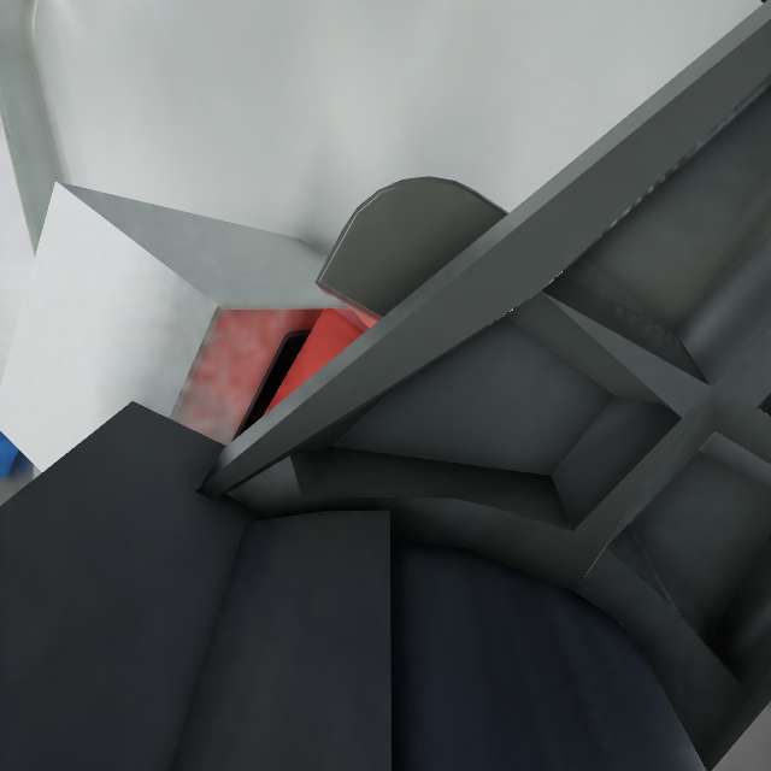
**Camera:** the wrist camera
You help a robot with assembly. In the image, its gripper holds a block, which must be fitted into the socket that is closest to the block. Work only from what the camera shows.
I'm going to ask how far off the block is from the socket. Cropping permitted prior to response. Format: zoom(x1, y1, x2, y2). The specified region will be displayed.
zoom(90, 120, 430, 460)
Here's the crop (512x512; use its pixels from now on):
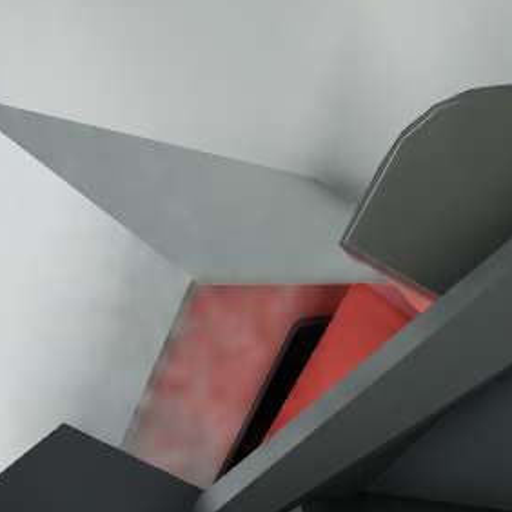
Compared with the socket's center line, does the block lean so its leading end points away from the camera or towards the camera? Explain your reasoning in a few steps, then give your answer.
If it were straight, the block would be seen about 69° from end-on
It's seen about 71° from end-on
Its tail end leans 71 - 69 = 2° away from the camera, so its leading end points towards the camera
Answer: Towards
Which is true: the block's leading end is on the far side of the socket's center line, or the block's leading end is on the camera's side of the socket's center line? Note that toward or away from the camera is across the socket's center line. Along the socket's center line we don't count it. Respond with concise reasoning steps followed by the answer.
Leading end at (352, 364), socket at (315, 403)
Gap along the axis ≈ 2.8 mm
Pushed straight in, it lands at (341, 355)
Its miss has a component of 9.3 px towards the camera
Scale that way ≈ 2.05 px/mm
Offset = 9.3 / 2.05 = 4.5 mm
Answer: Camera's side
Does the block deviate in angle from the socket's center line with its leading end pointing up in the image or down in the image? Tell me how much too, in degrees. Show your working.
Leading end at (352, 364)
10 mm back along its center line: (395, 397)
If it were straight, that would be at (395, 396)
The difference has a component of 0.6 px down in the image
At about 5.65 px/mm, that's 0.6 / 5.65 = 0.1 mm
Its tail end leans asin(0.1 / 10) = 1° that way, so its leading end points up in the image
Answer: 1 degree up
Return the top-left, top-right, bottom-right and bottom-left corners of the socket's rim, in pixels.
(297, 326), (406, 315), (327, 456), (207, 506)
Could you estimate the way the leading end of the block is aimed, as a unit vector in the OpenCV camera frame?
[-0.78, -0.59, 0.21]
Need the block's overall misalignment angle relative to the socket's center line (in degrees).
2
